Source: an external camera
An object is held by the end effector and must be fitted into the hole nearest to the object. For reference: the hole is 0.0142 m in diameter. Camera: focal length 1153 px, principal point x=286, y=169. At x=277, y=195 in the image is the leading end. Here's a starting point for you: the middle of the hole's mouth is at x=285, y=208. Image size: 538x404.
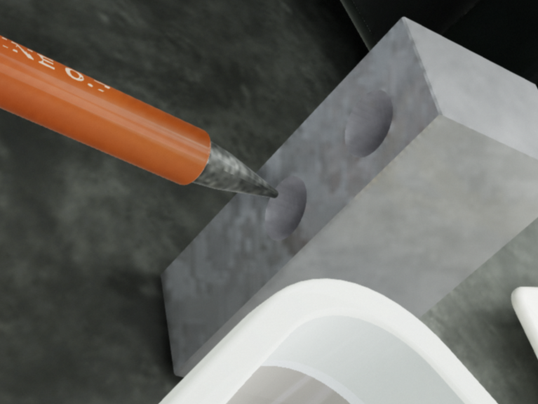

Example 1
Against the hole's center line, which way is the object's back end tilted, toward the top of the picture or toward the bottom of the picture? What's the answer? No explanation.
up
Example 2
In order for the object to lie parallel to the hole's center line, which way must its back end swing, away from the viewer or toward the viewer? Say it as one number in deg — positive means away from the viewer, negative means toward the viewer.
1
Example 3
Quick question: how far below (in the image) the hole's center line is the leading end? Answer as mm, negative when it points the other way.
-1.9
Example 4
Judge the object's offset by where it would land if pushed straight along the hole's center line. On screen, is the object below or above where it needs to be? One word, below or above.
above
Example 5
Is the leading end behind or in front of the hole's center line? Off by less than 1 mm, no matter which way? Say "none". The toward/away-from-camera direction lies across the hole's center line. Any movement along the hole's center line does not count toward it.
behind
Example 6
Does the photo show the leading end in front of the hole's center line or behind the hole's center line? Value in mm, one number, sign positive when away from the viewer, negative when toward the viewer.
3.1
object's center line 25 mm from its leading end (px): x=182, y=153
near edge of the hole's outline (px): x=303, y=214
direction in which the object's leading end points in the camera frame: [0.75, 0.35, 0.56]
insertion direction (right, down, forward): [0.78, 0.31, 0.54]
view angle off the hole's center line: 57°
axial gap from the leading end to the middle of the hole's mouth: 1.1 mm
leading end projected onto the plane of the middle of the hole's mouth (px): x=281, y=196
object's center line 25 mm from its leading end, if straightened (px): x=179, y=158
